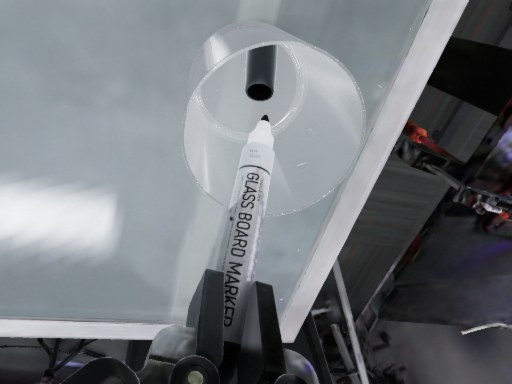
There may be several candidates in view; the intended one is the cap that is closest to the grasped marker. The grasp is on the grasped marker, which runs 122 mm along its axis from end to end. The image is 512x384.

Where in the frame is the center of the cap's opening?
(259, 92)
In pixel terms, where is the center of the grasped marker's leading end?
(265, 115)
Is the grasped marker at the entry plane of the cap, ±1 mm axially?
No
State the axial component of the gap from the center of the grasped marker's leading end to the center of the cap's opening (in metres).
0.0167
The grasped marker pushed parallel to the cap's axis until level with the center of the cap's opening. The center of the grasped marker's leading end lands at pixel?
(267, 89)
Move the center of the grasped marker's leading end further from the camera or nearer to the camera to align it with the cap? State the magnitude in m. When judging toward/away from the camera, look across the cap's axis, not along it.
0.0024 m further
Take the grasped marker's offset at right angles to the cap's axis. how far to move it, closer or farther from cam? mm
farther, 2.4 mm
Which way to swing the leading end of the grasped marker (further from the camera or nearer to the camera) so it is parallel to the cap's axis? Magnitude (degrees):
6 deg nearer
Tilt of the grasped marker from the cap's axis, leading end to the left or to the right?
Right
